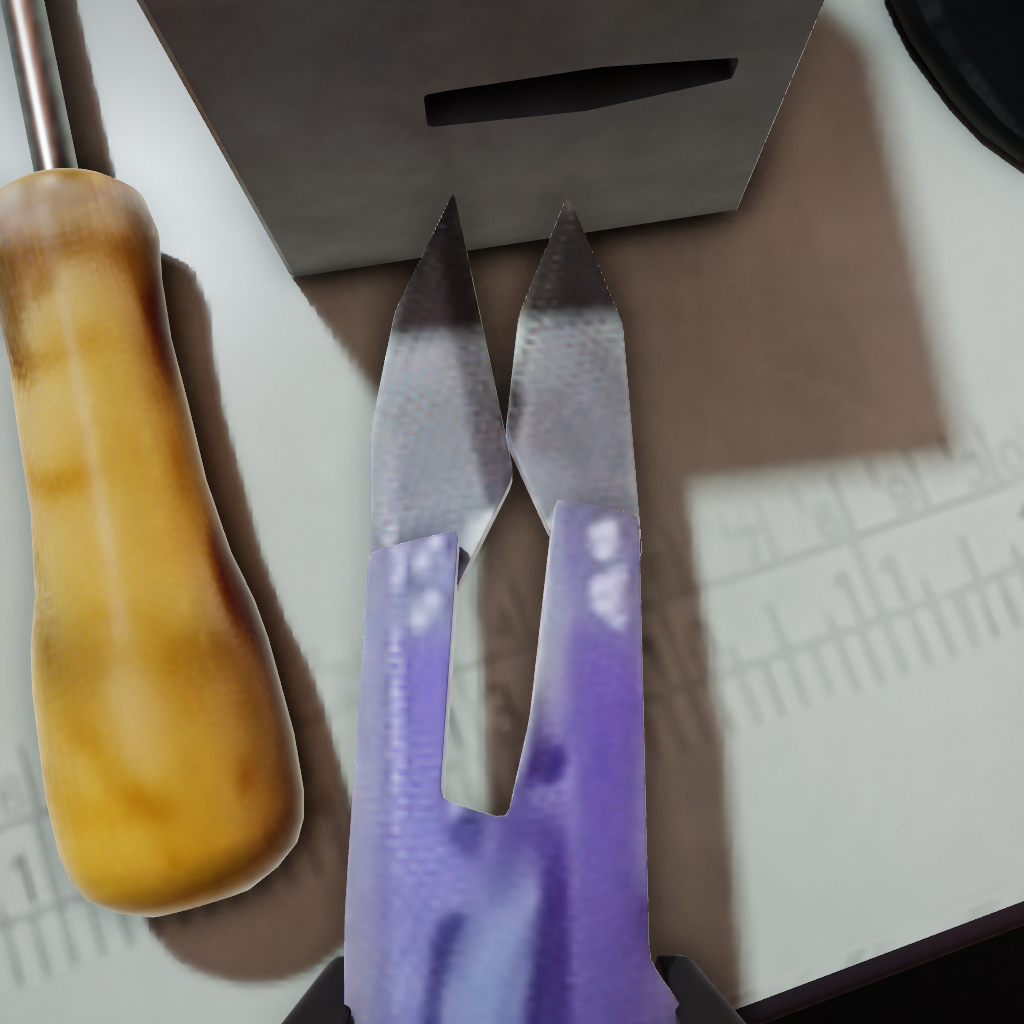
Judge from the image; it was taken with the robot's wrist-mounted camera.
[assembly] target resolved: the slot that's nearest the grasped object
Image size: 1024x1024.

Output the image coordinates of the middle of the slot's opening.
(581, 91)
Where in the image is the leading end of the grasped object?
(509, 197)
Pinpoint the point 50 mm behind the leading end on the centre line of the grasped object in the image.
(499, 661)
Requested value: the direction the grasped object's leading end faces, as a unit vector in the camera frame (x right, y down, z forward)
[0.02, -0.95, 0.32]
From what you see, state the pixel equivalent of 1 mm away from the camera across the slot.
5.4
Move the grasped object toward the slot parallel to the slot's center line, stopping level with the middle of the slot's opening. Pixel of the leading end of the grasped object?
(504, 166)
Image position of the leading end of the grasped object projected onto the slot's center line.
(587, 125)
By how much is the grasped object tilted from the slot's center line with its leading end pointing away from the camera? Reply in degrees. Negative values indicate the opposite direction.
10
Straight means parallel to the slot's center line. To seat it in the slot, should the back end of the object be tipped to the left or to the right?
right
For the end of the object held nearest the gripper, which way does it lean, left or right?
left
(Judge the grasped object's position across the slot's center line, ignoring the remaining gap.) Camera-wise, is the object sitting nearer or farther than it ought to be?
farther
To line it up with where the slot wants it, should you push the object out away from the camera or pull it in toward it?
Pull in
